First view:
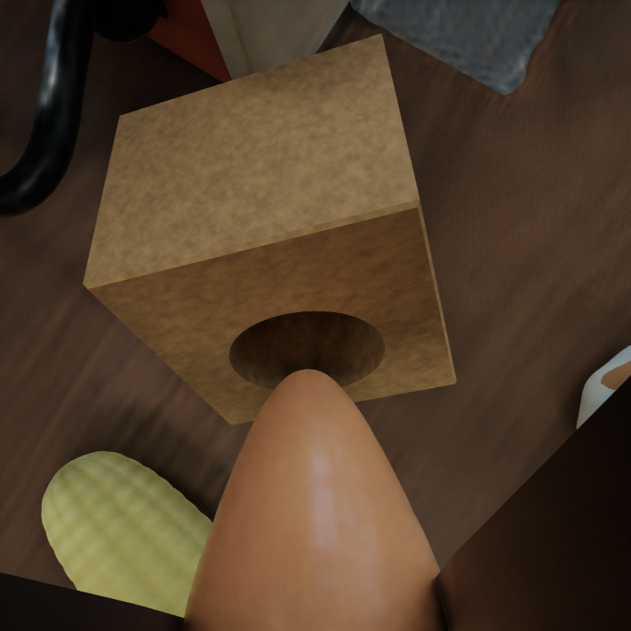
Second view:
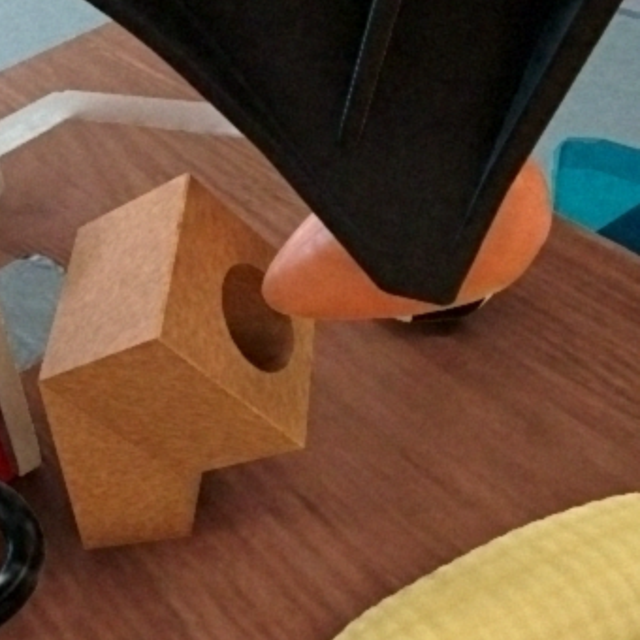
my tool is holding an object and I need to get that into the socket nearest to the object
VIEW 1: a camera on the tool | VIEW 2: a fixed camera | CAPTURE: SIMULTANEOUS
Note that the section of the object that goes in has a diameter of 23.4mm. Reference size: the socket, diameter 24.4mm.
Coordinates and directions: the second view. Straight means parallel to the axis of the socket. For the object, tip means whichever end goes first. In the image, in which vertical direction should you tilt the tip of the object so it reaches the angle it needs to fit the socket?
Up

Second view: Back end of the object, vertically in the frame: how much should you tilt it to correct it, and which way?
3°, down

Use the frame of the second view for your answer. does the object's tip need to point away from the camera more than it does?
no

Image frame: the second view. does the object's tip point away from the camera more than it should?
yes

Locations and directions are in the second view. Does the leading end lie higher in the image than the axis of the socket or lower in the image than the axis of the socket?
Higher

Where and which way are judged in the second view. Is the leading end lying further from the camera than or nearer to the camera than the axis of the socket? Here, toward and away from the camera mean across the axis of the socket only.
Nearer
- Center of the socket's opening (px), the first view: [308, 356]
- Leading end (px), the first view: [307, 374]
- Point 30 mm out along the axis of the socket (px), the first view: [320, 560]
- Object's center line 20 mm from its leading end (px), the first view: [314, 511]
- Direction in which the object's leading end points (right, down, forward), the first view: [-0.05, -0.78, 0.63]
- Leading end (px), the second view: [268, 297]
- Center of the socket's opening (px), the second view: [258, 317]
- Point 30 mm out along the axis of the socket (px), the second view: [384, 272]
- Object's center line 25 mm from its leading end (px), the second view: [369, 251]
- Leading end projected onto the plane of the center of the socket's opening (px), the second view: [247, 305]
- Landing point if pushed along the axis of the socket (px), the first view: [305, 343]

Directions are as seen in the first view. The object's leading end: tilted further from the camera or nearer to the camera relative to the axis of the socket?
Further

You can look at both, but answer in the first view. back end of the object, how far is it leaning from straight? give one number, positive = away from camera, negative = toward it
-4°
